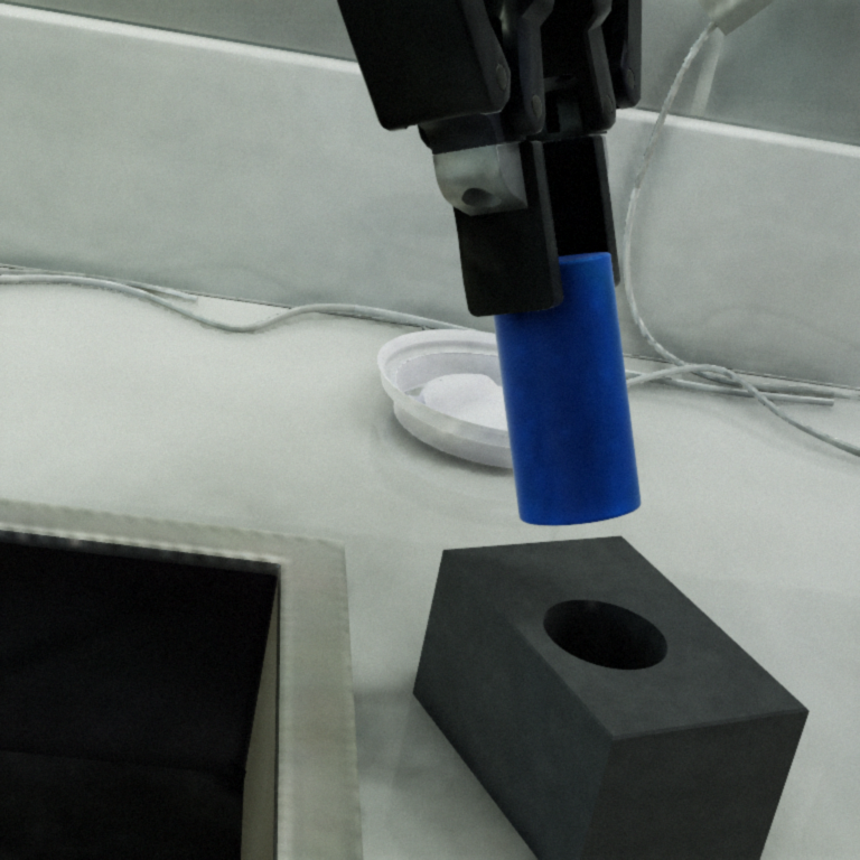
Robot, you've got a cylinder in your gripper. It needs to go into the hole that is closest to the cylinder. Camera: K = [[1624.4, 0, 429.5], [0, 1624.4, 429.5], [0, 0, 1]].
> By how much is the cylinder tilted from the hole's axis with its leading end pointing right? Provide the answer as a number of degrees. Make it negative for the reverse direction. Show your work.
Leading end at (580, 511)
30 mm back along its center line: (565, 389)
If it were straight, that would be at (608, 399)
The difference has a component of 45.2 px left
At about 4.24 px/mm, that's 45.2 / 4.24 = 10.7 mm
Its top leans asin(10.7 / 30) = 21° that way, so its leading end points right
So: 21
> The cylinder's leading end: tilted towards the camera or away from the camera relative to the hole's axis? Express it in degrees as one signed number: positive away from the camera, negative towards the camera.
-13
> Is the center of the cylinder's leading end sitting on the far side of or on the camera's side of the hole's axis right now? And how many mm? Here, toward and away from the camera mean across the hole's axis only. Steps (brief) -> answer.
Leading end at (580, 511), hole at (605, 633)
Gap along the axis ≈ 23.8 mm
Pushed straight in, it lands at (559, 595)
Its miss has a component of 24.5 px away from the camera
Scale that way ≈ 1.99 px/mm
Offset = 24.5 / 1.99 = 12.3 mm
So: far side, 12.3 mm
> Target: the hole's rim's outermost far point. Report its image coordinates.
(611, 604)
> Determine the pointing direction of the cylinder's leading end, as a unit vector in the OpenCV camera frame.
[0.13, 0.98, 0.14]
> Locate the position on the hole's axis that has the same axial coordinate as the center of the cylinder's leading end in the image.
(628, 547)
